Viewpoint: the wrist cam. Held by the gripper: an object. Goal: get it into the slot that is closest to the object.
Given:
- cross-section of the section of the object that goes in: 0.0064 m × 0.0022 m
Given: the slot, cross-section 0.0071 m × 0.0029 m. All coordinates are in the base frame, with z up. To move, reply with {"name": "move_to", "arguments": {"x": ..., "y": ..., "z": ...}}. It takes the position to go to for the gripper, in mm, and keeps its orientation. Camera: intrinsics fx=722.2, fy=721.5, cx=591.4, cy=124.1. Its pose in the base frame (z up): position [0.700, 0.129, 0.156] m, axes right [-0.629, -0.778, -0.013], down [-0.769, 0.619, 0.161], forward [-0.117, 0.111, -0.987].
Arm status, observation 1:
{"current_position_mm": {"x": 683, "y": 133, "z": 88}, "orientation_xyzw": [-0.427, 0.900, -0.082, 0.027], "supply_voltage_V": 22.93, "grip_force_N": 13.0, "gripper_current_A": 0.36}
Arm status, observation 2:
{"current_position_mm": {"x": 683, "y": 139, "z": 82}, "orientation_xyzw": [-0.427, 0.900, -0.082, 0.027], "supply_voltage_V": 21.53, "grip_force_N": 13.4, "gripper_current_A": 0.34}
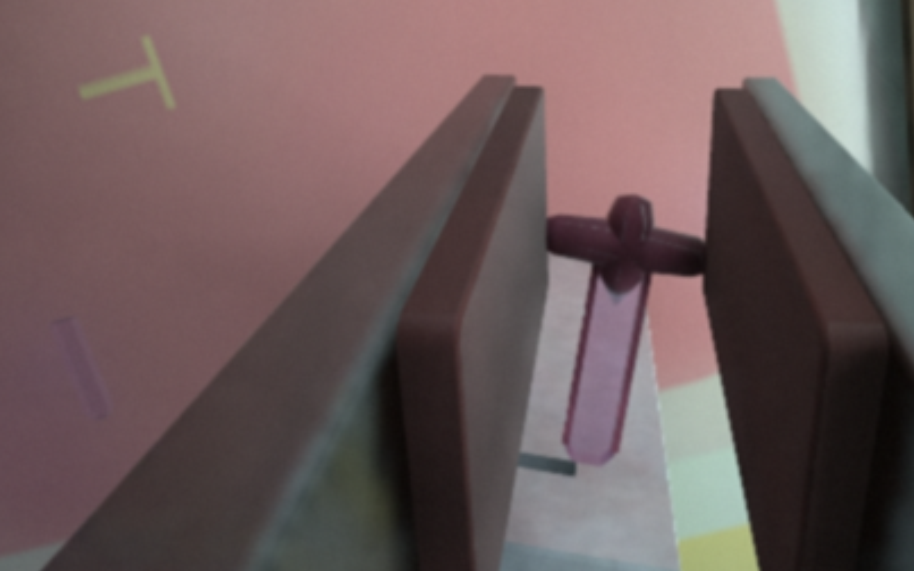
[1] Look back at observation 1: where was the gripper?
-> {"x": 683, "y": 133, "z": 88}
